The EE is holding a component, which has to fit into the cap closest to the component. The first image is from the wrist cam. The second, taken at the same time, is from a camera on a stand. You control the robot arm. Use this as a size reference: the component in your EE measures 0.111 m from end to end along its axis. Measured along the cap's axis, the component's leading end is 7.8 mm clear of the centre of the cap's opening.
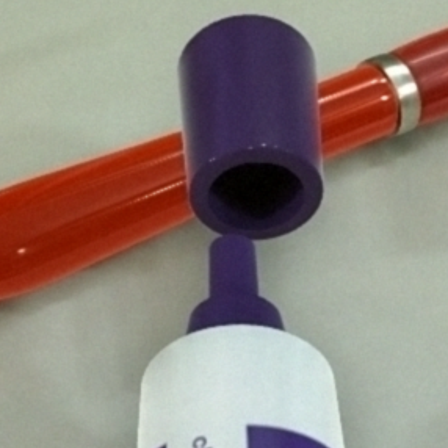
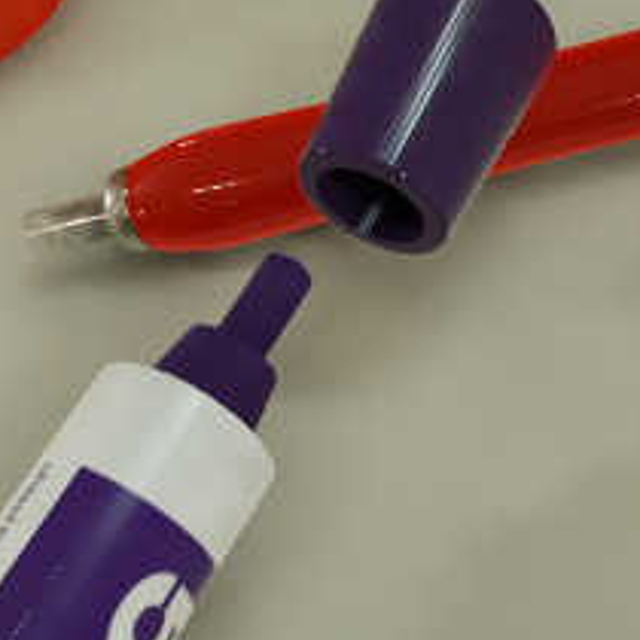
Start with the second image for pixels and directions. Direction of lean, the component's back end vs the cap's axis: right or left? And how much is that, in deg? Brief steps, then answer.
Leading end at (298, 255)
30 mm back along its center line: (117, 531)
If it were straight, that would be at (136, 547)
The difference has a component of 23.3 px left
At about 12.34 px/mm, that's 23.3 / 12.34 = 1.9 mm
Its back end leans asin(1.9 / 30) = 4° that way, so its leading end points right
Answer: left, 4°
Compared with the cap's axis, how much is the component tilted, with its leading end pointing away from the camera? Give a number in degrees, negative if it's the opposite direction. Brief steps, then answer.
If it were straight, the component would be seen about 66° from end-on
It's seen about 62° from end-on
Its back end leans 66 - 62 = 4° closer to the camera, so its leading end points farther from the camera
Answer: 4
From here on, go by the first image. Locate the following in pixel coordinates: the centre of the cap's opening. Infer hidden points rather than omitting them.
(256, 197)
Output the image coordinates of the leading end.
(231, 238)
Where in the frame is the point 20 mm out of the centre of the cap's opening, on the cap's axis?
(267, 345)
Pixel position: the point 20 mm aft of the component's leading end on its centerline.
(237, 395)
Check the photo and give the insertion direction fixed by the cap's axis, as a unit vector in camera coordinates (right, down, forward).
[-0.02, -0.69, 0.73]
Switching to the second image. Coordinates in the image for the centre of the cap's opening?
(370, 206)
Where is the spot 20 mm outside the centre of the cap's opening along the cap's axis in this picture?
(273, 386)
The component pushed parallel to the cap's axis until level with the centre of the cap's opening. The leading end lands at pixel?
(335, 189)
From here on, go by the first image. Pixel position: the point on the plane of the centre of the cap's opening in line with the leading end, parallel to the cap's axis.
(229, 186)
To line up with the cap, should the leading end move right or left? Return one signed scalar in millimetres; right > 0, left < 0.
3.0
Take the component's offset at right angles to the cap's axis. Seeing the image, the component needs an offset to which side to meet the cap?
The right
